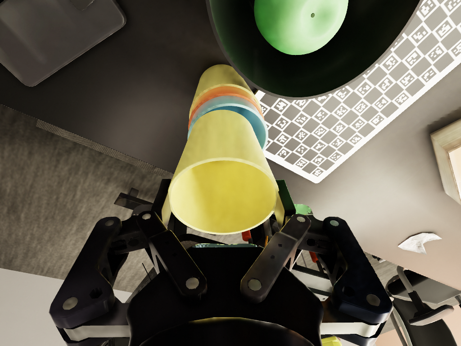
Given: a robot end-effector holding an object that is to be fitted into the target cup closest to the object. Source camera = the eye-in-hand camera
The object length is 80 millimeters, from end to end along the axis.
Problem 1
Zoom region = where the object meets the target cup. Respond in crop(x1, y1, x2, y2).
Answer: crop(120, 30, 310, 220)
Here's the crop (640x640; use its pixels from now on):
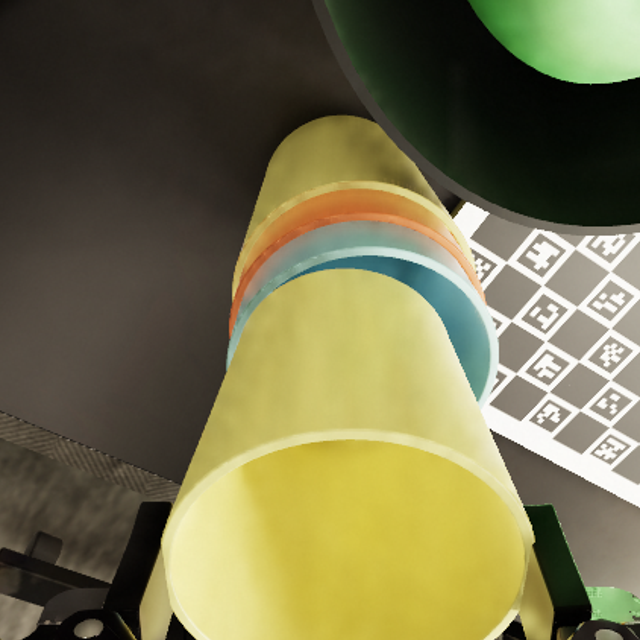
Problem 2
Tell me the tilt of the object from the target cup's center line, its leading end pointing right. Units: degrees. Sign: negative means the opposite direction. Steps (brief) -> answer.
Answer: Leading end at (344, 360)
50 mm back along its center line: (347, 481)
If it were straight, that would be at (358, 483)
The difference has a component of 11.3 px left
At about 4.29 px/mm, that's 11.3 / 4.29 = 2.6 mm
Its rear end leans asin(2.6 / 50) = 3° that way, so its leading end points right
Answer: +3
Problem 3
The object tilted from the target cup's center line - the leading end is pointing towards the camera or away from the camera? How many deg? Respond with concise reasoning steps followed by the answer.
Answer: Leading end at (344, 360)
50 mm back along its center line: (347, 481)
If it were straight, that would be at (358, 483)
The difference has a component of 3.1 px towards the camera
At about 3.18 px/mm, that's 3.1 / 3.18 = 1.0 mm
Its rear end leans asin(1.0 / 50) = 1° that way, so its leading end points away from the camera
Answer: away, 1°
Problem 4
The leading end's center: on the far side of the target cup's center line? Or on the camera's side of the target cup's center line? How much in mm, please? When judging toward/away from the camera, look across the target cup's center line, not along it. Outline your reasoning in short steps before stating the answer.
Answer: Leading end at (344, 360), target cup at (364, 371)
Gap along the axis ≈ 6.6 mm
Pushed straight in, it lands at (343, 347)
Its miss has a component of 26.9 px towards the camera
Scale that way ≈ 2.94 px/mm
Offset = 26.9 / 2.94 = 9.1 mm
Answer: camera's side, 9.1 mm
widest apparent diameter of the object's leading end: 209 px
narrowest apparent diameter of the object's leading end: 176 px
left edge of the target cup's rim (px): (237, 388)
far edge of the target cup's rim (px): (375, 467)
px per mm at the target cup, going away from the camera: 2.9
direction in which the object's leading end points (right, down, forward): [-0.03, -0.66, 0.75]
